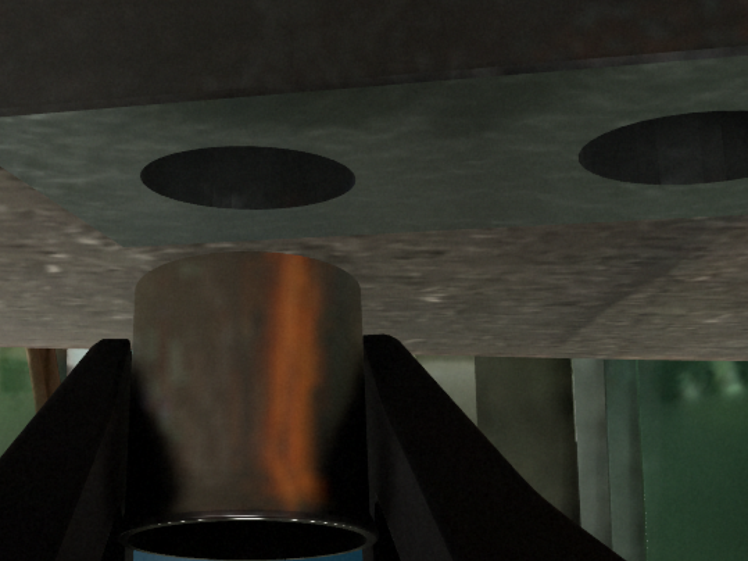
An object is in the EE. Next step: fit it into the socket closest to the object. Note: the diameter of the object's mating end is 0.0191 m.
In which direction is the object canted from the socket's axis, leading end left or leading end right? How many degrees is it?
left, 1°

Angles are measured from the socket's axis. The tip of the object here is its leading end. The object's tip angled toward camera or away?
away

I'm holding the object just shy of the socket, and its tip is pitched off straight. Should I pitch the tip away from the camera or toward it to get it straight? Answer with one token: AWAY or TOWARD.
TOWARD

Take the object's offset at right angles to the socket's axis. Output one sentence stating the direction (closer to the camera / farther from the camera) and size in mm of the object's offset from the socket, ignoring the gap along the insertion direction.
The object is 12.9 mm closer to the camera.

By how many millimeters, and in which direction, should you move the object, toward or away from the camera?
12.9 mm away from the camera
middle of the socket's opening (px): (248, 180)
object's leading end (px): (248, 291)
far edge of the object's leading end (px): (247, 327)
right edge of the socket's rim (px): (355, 182)
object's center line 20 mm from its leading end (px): (247, 536)
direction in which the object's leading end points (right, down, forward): [0.00, -0.89, 0.45]
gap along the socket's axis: 13.8 mm
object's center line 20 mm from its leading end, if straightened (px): (243, 539)
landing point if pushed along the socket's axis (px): (251, 137)
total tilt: 8°
